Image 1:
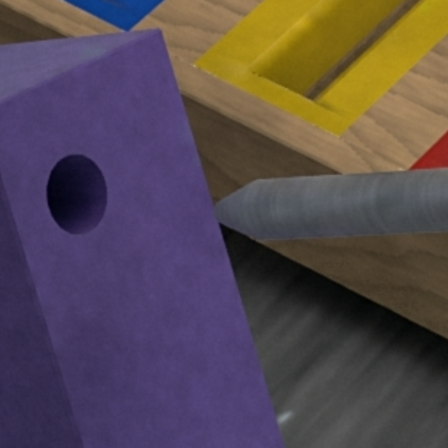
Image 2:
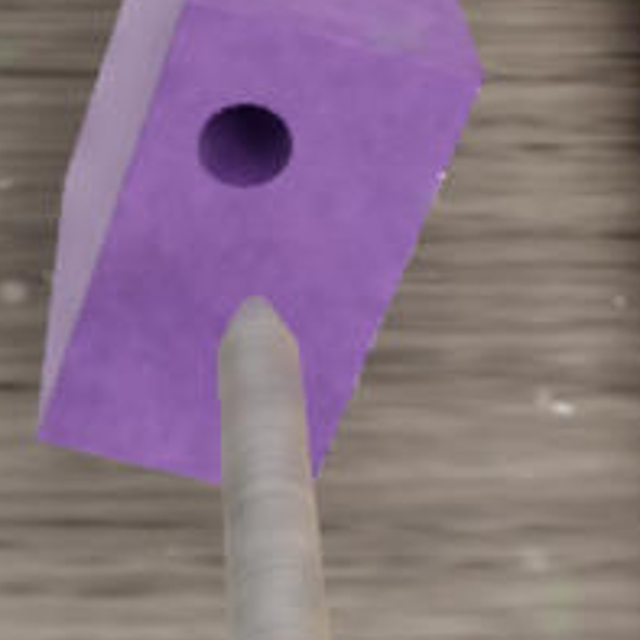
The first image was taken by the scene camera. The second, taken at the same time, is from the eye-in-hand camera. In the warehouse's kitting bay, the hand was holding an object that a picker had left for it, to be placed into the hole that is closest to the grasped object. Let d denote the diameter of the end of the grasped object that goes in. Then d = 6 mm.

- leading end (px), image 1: [219, 212]
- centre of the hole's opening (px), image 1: [77, 194]
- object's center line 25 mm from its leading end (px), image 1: [400, 202]
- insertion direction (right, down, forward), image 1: [-0.71, 0.07, 0.70]
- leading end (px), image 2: [254, 305]
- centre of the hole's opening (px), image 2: [244, 146]
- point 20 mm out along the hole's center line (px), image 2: [254, 276]
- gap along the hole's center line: 18.8 mm
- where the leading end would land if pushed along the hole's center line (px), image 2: [245, 180]
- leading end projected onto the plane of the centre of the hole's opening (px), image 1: [93, 220]

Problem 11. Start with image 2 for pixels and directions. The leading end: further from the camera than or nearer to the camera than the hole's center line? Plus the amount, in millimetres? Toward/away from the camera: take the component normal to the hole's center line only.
further, 3.4 mm

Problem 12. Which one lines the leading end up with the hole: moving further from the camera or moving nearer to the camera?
nearer

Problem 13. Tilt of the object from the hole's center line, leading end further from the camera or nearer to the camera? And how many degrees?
0 degrees

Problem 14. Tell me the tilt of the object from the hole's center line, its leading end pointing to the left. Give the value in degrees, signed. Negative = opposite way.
0

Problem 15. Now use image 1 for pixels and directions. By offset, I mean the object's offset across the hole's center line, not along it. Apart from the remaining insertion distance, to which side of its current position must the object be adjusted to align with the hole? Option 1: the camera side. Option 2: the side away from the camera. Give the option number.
1

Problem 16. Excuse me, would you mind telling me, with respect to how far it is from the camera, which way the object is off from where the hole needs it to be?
Too far from the camera
